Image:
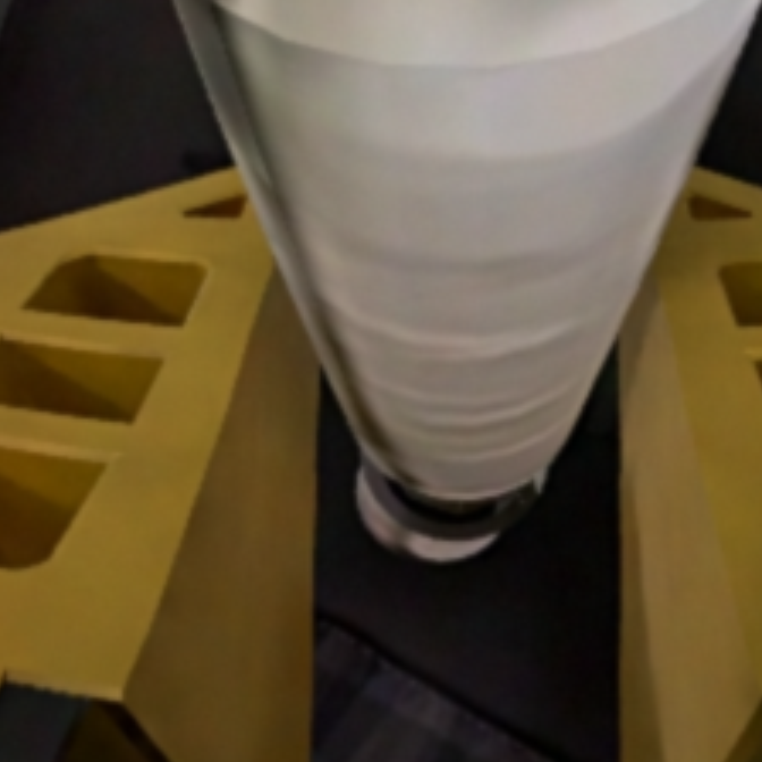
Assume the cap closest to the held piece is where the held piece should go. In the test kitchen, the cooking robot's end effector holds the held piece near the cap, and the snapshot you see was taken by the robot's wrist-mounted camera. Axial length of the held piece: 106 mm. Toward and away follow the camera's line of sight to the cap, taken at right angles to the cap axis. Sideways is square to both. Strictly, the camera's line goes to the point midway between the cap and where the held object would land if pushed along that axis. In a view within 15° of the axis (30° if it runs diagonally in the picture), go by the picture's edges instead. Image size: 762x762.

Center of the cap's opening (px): [454, 455]
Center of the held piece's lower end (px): [458, 450]
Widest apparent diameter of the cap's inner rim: 150 px
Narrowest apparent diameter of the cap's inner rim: 133 px
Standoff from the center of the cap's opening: 3.6 mm
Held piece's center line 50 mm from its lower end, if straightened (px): [538, 304]
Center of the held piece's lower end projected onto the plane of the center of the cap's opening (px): [454, 457]
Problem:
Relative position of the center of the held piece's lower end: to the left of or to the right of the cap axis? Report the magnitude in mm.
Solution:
Right, 0.1 mm
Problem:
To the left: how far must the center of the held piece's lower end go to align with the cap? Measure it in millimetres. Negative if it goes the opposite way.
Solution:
0.1
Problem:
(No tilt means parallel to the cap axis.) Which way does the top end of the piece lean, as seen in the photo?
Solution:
Left
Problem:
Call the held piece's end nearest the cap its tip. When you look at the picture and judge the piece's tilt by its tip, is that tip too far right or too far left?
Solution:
The tip is too far right.
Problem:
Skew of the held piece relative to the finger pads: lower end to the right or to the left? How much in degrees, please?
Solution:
Left, 1°
